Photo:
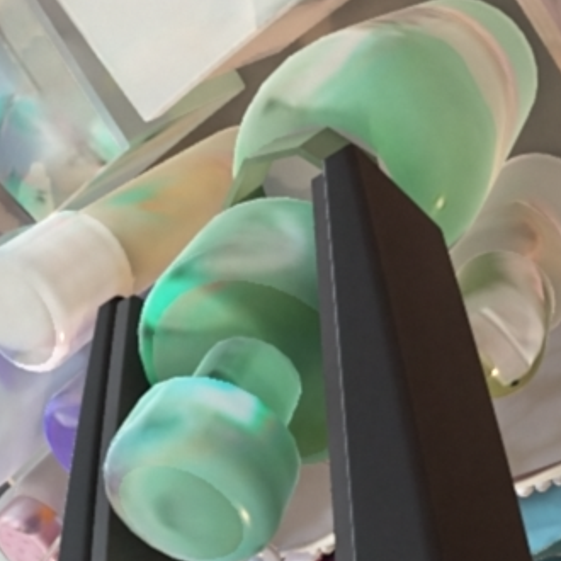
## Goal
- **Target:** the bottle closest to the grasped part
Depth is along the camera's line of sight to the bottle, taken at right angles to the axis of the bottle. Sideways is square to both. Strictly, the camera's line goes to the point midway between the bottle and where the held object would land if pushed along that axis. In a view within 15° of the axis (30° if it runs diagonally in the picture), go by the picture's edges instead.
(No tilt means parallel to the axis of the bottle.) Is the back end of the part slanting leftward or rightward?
It slants rightward.
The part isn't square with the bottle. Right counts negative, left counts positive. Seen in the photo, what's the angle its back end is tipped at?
-7°
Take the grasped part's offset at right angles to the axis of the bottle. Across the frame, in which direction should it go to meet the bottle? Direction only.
left
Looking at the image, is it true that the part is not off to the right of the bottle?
No
